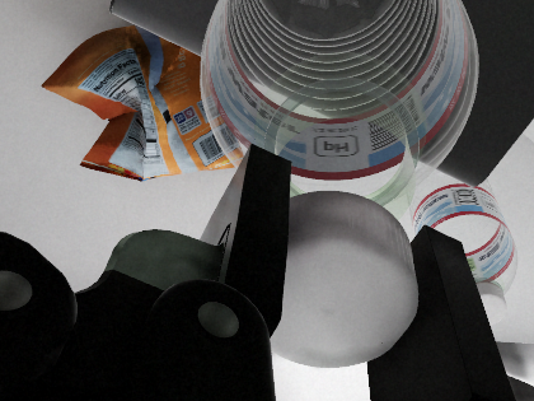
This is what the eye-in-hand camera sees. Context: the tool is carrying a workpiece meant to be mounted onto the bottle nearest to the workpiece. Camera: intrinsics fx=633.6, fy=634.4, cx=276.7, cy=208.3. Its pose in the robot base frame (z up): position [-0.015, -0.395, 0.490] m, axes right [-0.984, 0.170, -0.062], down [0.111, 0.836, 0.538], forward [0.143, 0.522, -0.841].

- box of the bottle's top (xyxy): [263, 79, 420, 218]

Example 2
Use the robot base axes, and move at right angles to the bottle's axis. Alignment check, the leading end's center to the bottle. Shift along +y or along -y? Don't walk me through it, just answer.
-y
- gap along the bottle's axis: 19.9 mm
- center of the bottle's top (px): [341, 153]
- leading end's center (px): [327, 262]

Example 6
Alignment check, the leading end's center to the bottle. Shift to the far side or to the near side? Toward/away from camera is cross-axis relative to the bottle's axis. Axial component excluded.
near side

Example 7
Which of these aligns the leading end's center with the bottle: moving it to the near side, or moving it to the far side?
near side

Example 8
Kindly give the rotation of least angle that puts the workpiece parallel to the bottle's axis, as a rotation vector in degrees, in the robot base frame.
[0, 0, 0]

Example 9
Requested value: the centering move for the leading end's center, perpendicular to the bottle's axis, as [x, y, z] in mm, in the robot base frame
[-3.8, -9.0, 0.0]
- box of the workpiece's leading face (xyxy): [244, 190, 412, 324]
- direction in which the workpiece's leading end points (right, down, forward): [0.05, -0.54, 0.84]
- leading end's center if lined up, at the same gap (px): [344, 213]
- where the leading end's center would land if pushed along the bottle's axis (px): [326, 198]
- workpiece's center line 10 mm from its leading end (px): [328, 303]
